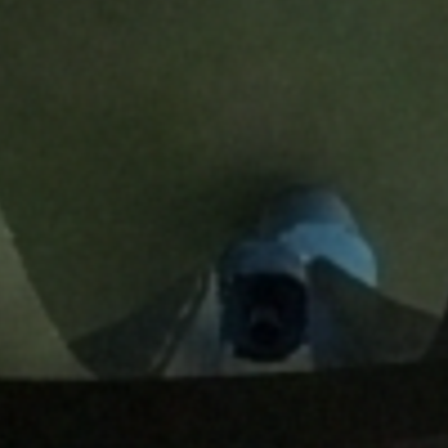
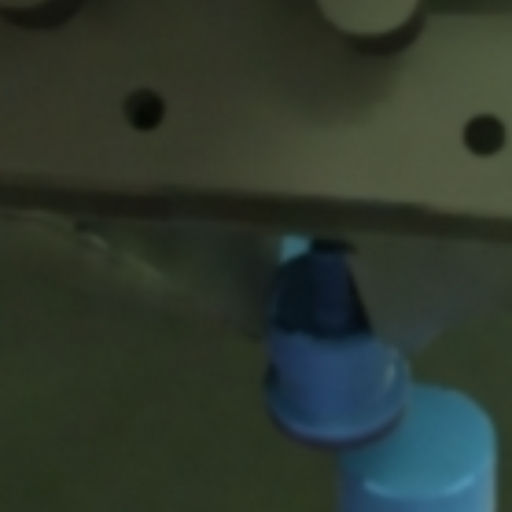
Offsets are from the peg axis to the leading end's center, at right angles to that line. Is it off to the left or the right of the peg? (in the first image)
left

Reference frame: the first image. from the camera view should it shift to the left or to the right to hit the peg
to the right

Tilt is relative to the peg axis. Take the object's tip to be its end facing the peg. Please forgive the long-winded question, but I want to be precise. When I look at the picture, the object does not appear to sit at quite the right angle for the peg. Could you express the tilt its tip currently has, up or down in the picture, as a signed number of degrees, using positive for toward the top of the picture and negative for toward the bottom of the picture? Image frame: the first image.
+5°
